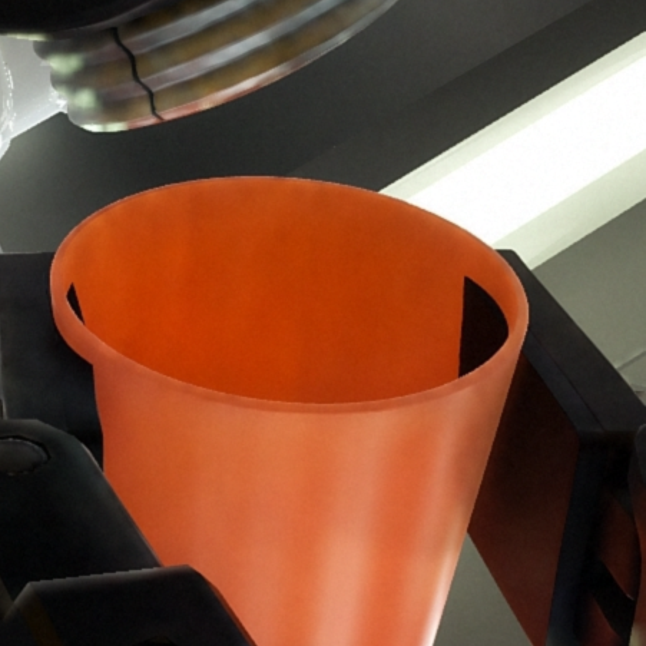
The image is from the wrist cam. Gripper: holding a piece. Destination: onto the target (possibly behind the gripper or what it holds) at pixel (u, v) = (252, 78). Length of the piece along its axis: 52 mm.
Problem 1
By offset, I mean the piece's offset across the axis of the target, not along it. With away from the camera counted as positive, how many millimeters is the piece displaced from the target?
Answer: -2.4 mm
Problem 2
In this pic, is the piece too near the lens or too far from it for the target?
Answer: Too near
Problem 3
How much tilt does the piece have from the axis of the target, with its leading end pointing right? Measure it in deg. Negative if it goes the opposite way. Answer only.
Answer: 25
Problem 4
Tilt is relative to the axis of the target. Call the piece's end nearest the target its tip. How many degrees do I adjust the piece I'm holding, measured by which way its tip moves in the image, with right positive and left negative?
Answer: -25°
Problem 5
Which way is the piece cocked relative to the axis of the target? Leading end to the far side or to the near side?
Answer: near side
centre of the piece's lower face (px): (285, 274)
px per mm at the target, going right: 12.1
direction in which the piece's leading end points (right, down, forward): [-0.03, -0.88, -0.48]
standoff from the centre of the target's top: 0.0164 m
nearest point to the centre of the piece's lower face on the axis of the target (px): (326, 248)
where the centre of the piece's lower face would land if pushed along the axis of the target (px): (209, 103)
